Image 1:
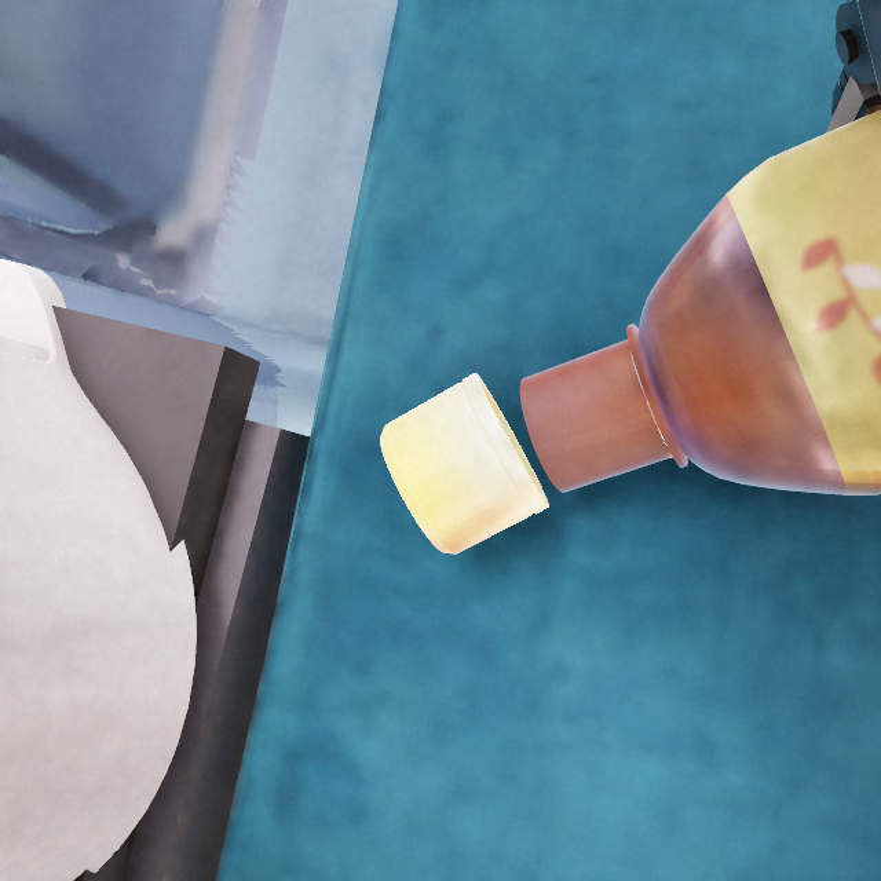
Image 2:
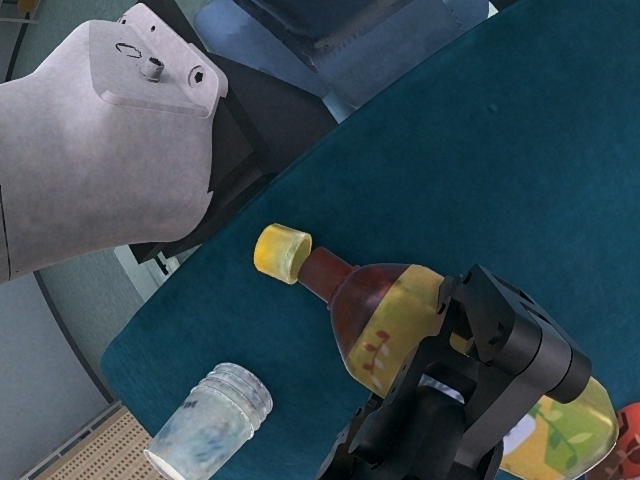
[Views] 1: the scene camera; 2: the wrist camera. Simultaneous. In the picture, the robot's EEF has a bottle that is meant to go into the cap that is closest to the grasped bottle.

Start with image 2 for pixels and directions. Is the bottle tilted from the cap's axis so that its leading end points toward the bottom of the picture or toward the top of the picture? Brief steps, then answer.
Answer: Leading end at (311, 264)
50 mm back along its center line: (382, 312)
If it were straight, that would be at (392, 293)
The difference has a component of 21.4 px toward the bottom of the picture
At about 1.81 px/mm, that's 21.4 / 1.81 = 11.8 mm
Its tail end leans asin(11.8 / 50) = 14° that way, so its leading end points toward the top of the picture
Final answer: up

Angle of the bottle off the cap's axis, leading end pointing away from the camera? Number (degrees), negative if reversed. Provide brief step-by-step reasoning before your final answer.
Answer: If it were straight, the bottle would be seen about 75° from end-on
It's seen about 70° from end-on
Its tail end leans 75 - 70 = 5° nearer to the camera, so its leading end points further from the camera
Final answer: 5

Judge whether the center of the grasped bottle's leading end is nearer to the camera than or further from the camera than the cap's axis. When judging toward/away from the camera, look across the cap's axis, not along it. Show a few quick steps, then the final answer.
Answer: Image 2: leading end at (311, 264), cap at (300, 259)
Image 1: leading end at (544, 435), cap at (512, 439)
Let g be the gap along the axis, d the offset away from image 2's camera, and s the offset downward in image 2
s ≈ 0.6 mm
In image 2 it looks 6.7 mm out along the axis: 0.96 g + 0.29 d = 6.7
In image 1 it looks 2.4 mm across the axis (down is positive): 0.56 d + 0.83 s = 2.4
Solving: g = 6.0 mm, d = 3.4 mm
Final answer: further

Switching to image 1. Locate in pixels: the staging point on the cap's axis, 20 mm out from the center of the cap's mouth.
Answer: (599, 391)

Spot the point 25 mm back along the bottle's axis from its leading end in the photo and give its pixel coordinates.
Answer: (661, 392)

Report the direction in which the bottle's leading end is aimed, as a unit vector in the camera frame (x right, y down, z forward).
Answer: [-0.88, 0.34, 0.33]

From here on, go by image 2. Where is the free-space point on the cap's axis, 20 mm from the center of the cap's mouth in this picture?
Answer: (332, 271)

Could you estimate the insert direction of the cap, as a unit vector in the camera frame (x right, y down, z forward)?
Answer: [-0.92, -0.31, 0.25]

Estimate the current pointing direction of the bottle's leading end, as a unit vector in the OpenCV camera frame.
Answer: [-0.78, -0.51, 0.36]

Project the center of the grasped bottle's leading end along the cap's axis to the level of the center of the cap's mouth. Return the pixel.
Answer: (301, 260)

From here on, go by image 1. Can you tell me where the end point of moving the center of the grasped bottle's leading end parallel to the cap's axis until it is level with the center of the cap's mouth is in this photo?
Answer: (518, 449)

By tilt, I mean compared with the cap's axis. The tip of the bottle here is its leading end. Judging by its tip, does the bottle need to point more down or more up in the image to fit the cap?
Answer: down

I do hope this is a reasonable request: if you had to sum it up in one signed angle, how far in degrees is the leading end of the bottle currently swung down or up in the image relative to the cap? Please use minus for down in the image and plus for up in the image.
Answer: +8°

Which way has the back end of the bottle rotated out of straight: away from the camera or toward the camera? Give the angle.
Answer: Toward the camera, 12°
